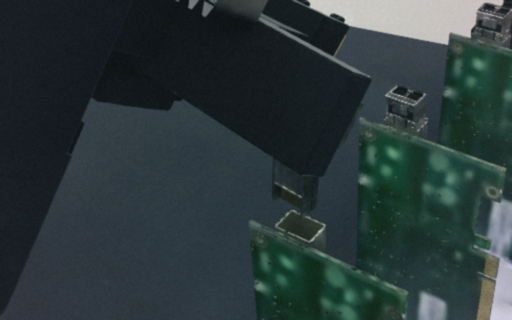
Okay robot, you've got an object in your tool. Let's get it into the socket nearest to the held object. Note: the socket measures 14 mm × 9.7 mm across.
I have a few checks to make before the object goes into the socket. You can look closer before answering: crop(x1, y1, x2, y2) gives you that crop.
crop(240, 130, 350, 240)
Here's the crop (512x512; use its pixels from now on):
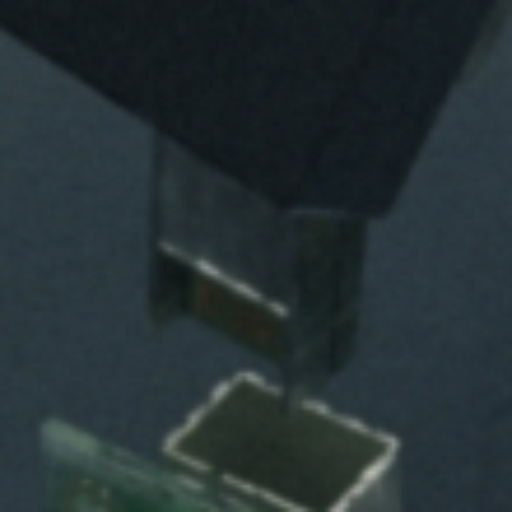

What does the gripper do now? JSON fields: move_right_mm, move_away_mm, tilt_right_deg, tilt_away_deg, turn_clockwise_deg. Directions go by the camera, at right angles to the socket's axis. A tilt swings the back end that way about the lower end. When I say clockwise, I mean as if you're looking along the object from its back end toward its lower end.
{"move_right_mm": 2.0, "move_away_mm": -1.8, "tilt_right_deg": -4, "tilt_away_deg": 3, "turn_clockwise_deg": -3}

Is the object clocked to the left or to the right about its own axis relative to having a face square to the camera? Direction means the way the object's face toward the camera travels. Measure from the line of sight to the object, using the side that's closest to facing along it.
Left
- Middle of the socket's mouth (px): [280, 447]
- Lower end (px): [249, 352]
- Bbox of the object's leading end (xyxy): [142, 281, 358, 425]
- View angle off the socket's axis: 47°
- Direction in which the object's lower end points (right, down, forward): [-0.01, 0.75, 0.66]
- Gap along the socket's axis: 7.9 mm
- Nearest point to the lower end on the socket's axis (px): [278, 368]
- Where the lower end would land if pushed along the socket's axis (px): [253, 431]
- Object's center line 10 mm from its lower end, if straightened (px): [245, 248]
